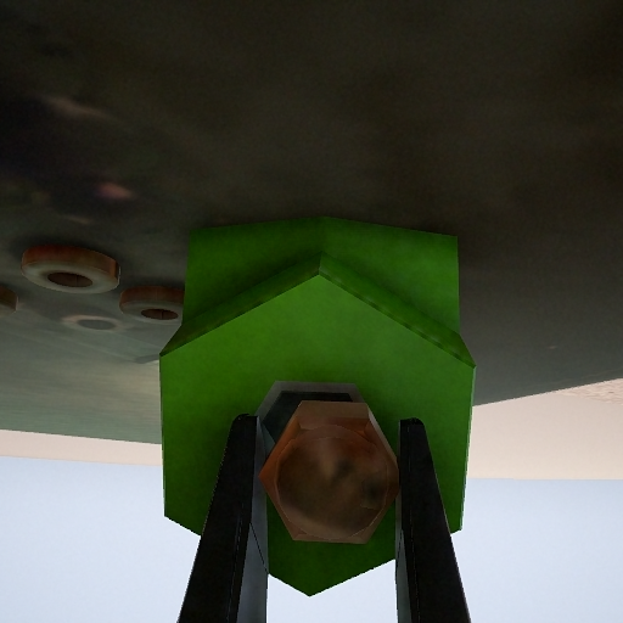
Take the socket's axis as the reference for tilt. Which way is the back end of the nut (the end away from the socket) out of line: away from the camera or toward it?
Toward it

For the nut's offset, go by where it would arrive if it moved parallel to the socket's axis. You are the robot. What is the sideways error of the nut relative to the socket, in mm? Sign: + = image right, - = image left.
+3.1 mm

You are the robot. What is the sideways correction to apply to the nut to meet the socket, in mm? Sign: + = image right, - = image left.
-3.1 mm

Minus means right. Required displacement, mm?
3.1 mm

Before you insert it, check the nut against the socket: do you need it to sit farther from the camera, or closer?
Farther

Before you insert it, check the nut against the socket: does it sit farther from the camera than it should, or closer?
Closer

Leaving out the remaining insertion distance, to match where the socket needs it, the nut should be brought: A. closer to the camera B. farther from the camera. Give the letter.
B
